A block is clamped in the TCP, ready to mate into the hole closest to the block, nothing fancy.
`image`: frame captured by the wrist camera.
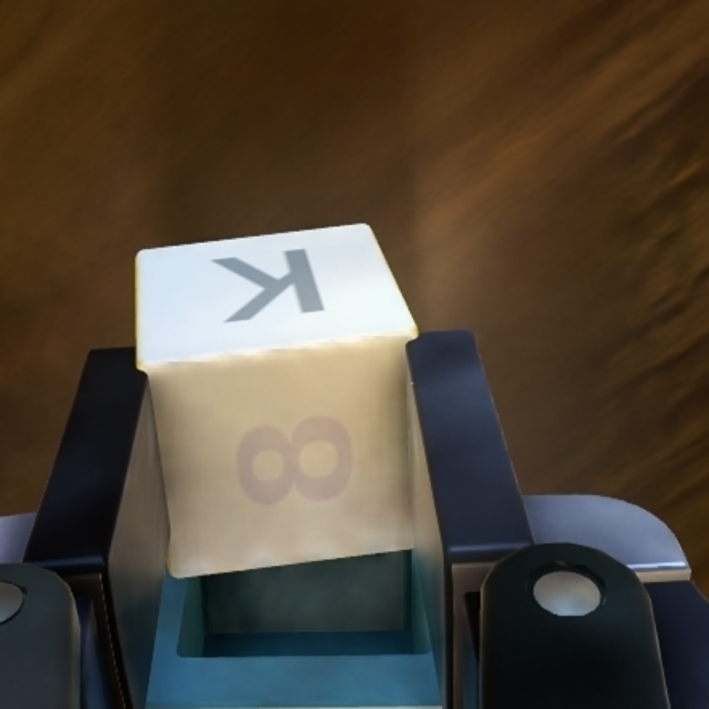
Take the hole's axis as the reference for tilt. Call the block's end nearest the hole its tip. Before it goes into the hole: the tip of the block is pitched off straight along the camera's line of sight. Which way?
Away from the lens

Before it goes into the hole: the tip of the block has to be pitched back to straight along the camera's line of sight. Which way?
Toward the lens

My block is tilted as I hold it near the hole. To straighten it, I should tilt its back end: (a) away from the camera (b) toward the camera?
a

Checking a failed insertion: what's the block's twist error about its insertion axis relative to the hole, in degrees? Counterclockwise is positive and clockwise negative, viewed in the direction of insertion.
7°

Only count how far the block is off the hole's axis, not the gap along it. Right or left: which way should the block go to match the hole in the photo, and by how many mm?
Right, 2.1 mm

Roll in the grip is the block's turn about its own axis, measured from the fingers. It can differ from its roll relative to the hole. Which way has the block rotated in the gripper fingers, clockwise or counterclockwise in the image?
Counterclockwise

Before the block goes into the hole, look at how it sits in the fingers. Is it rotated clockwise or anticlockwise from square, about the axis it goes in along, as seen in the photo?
It's rotated anticlockwise from square.

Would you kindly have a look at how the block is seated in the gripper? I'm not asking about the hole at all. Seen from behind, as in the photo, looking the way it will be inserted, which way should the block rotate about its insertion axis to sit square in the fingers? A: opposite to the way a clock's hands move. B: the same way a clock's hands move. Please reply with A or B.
B

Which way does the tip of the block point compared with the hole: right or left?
Right

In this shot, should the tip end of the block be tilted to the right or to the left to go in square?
It should be tilted to the left.

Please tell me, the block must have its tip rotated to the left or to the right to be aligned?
To the left.
